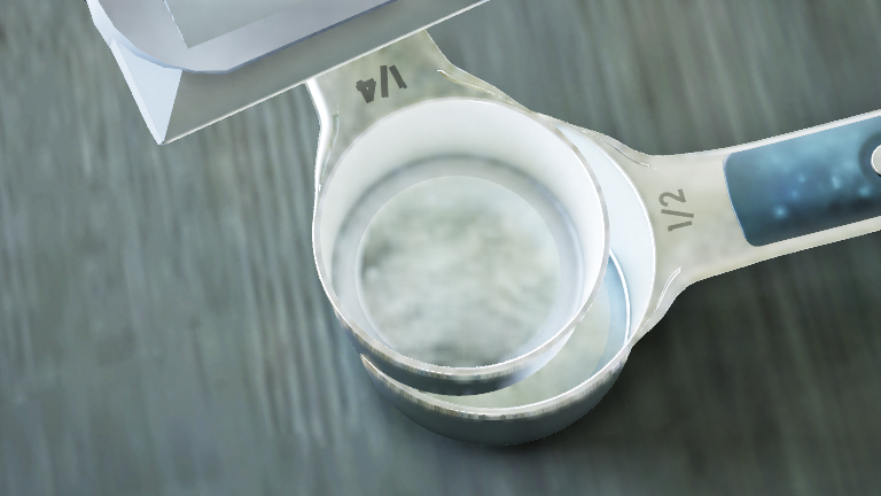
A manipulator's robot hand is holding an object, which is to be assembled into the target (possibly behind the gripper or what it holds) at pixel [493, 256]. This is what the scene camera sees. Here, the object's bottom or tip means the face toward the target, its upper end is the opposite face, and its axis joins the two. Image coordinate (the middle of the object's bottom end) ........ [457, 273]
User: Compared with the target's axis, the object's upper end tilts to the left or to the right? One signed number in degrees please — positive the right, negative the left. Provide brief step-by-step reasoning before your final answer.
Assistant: Bottom at [457, 273]
20 mm back along its center line: [460, 241]
If it were straight, that would be at [455, 234]
The difference has a component of 4.7 px to the right
At about 5.02 px/mm, that's 4.7 / 5.02 = 0.9 mm
Its upper end leans asin(0.9 / 20) = 3° that way, so its bottom points to the left
Answer: 3

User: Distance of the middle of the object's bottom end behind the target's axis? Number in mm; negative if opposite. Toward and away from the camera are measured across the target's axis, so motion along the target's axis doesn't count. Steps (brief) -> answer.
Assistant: Bottom at [457, 273], target at [493, 256]
Gap along the axis ≈ 25.9 mm
Pushed straight in, it lands at [460, 319]
Its miss has a component of 61.4 px toward the viewer
Scale that way ≈ 4.27 px/mm
Offset = 61.4 / 4.27 = 14.4 mm
Answer: -14.4

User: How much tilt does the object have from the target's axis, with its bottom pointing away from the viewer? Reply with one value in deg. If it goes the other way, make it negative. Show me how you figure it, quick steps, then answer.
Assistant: If it were straight, the object would be seen about 23° from end-on
It's seen about 19° from end-on
Its upper end leans 23 - 19 = 4° toward the viewer, so its bottom points away from the viewer
Answer: 4
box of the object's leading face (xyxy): [328, 153, 586, 397]
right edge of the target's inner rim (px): [653, 250]
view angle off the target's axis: 23 degrees
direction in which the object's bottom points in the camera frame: [-0.02, 0.33, 0.94]
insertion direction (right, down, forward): [0.03, 0.39, 0.92]
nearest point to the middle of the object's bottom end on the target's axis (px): [492, 208]
